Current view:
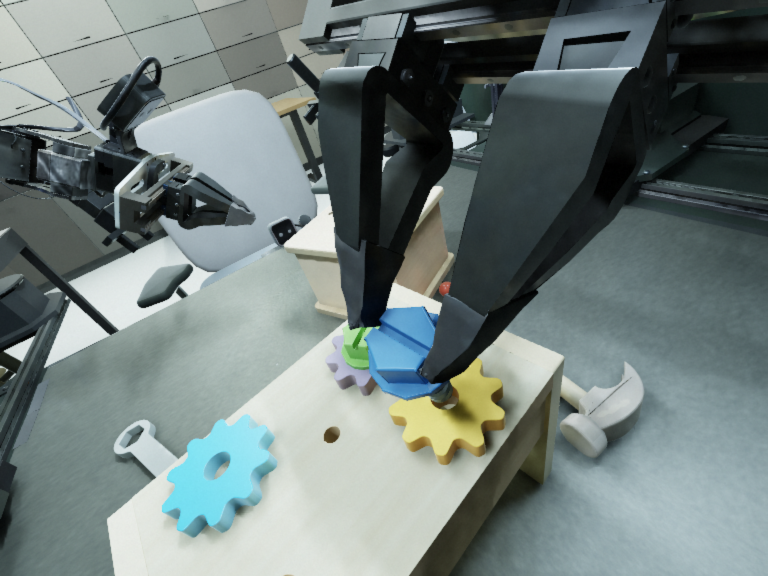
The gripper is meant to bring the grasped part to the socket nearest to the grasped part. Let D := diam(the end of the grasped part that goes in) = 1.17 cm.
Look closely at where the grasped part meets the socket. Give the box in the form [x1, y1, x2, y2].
[380, 310, 510, 440]
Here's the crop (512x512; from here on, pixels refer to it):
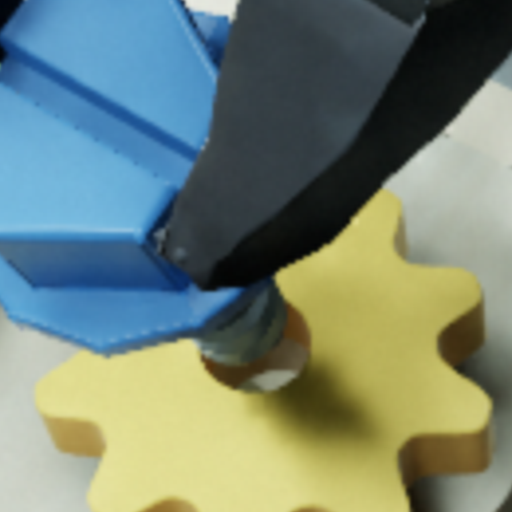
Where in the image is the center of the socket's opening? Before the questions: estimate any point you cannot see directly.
(253, 340)
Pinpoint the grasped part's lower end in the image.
(241, 316)
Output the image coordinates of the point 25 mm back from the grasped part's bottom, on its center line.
(184, 239)
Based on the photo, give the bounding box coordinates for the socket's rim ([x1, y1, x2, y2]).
[198, 293, 310, 391]
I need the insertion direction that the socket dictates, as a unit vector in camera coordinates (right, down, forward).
[0.26, 0.76, 0.60]
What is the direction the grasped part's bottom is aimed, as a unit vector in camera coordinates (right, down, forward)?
[0.36, 0.55, 0.75]
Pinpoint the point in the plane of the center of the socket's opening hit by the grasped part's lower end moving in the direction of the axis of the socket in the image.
(248, 341)
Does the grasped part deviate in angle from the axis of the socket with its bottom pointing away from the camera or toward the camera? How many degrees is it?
14 deg away
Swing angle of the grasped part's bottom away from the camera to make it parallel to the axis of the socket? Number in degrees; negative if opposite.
-14
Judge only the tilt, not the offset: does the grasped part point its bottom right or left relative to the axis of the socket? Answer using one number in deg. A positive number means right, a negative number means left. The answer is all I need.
8
